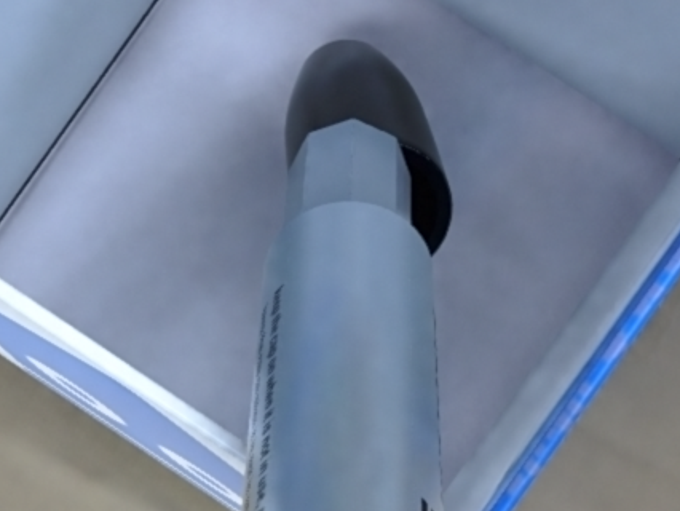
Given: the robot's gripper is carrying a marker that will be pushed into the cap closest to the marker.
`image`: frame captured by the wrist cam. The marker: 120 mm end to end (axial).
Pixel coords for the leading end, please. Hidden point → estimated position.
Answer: (349, 174)

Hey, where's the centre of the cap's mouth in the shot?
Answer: (373, 215)

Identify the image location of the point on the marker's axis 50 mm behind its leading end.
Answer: (342, 381)

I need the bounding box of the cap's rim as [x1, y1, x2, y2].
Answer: [309, 154, 437, 272]

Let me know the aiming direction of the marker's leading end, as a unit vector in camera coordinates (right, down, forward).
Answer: [0.10, -0.64, 0.76]

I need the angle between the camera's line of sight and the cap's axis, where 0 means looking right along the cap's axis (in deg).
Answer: 26°

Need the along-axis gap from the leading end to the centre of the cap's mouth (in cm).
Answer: 0.39 cm

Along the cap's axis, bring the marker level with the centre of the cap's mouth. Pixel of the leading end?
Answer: (346, 162)

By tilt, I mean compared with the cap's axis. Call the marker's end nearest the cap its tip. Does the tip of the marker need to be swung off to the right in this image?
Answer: No.

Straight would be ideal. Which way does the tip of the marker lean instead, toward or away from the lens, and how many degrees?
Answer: Toward the lens, 2°

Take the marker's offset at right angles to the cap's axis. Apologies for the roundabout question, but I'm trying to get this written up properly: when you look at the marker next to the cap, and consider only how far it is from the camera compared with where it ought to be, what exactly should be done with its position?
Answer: Move it farther from the camera

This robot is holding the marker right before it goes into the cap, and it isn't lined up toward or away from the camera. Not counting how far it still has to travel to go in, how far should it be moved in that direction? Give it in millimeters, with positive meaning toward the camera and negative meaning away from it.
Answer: -8.6 mm

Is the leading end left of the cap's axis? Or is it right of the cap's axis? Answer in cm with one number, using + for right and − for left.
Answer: -0.21

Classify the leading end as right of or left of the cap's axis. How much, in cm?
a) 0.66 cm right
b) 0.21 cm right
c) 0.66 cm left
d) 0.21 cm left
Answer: d
